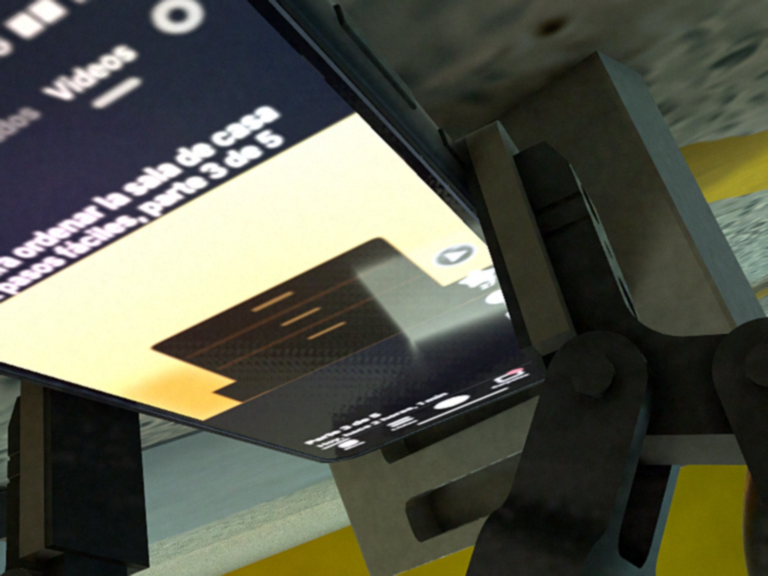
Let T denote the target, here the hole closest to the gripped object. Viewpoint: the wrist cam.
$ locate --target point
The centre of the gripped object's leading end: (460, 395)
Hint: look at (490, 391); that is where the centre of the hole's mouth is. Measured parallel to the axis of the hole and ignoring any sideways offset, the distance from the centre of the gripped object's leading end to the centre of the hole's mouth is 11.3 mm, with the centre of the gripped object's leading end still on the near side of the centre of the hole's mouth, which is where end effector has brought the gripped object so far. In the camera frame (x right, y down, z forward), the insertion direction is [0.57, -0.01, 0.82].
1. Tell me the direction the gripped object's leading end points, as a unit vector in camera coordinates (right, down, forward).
[0.43, 0.30, 0.85]
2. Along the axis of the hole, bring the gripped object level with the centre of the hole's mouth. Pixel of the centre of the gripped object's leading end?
(482, 390)
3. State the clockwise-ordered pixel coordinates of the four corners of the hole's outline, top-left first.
(371, 425), (612, 304), (634, 350), (386, 465)
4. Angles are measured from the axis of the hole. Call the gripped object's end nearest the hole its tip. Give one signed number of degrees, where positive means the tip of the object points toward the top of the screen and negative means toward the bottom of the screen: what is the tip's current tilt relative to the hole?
-15.5
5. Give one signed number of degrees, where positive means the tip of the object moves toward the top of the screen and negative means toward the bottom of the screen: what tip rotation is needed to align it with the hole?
15.5
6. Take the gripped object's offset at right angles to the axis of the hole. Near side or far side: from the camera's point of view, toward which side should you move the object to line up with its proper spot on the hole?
Near side
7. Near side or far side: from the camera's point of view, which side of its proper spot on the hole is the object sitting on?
Far side
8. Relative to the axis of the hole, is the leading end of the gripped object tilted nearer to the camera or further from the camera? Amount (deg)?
12.5° further
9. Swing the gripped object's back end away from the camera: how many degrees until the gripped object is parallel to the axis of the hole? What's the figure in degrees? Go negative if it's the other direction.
12.5
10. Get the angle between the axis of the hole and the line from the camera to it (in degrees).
28.9
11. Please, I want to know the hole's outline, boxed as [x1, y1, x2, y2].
[371, 304, 634, 465]
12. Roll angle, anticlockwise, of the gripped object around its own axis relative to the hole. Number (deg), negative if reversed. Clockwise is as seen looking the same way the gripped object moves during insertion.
0.0
